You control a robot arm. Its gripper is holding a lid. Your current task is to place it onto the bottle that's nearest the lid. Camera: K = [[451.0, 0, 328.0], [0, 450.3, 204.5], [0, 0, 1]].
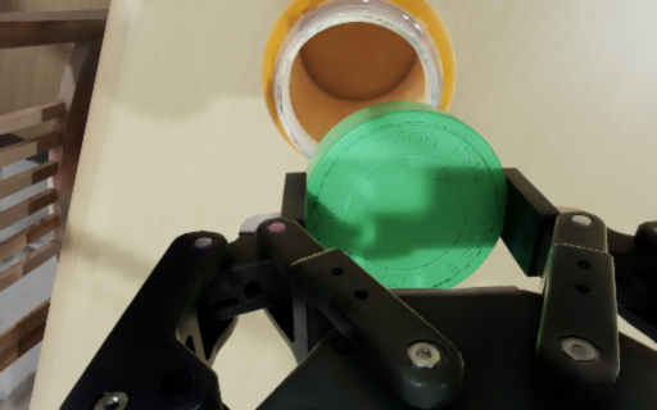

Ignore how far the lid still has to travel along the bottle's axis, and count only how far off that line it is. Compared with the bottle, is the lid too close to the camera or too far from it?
Too far

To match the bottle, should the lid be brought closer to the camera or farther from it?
Closer

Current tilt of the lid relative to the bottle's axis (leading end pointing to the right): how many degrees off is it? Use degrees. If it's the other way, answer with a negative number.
-7

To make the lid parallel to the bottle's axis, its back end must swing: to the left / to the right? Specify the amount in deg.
7° left
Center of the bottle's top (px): (355, 102)
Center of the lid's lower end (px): (395, 196)
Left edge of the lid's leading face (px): (302, 210)
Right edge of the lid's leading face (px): (489, 182)
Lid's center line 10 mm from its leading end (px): (401, 206)
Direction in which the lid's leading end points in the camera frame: [-0.05, -0.37, 0.93]
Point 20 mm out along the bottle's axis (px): (355, 115)
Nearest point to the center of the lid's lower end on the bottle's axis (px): (355, 116)
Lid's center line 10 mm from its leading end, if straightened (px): (398, 208)
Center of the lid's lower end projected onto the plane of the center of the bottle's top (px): (392, 174)
